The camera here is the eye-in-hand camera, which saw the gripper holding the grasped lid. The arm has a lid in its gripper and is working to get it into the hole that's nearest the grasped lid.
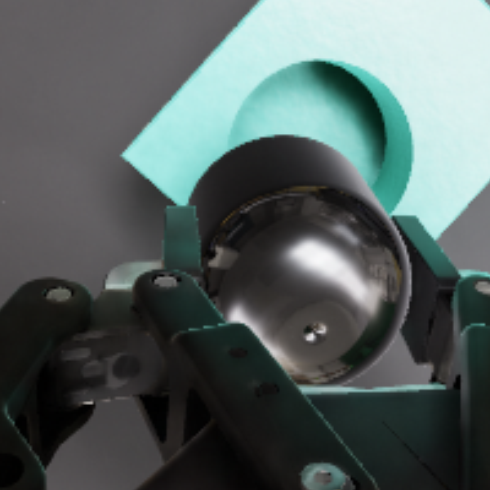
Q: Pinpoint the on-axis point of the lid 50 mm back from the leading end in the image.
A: [312, 326]
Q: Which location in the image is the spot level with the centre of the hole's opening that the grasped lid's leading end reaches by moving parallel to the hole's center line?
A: [277, 221]
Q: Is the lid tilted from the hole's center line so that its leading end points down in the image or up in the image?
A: Up
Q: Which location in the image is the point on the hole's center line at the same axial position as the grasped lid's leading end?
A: [326, 158]
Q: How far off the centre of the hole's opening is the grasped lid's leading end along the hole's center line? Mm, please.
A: Unclear from nearly end-on: probably 0 to 11 mm. A look from the side would settle it.
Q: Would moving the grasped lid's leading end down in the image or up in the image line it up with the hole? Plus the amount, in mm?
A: Up, 19.0 mm
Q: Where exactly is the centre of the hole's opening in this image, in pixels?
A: [322, 155]
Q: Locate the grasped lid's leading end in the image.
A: [279, 226]
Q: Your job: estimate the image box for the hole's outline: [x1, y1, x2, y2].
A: [226, 59, 413, 248]
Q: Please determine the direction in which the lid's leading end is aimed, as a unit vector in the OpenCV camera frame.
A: [0.03, -0.38, 0.93]
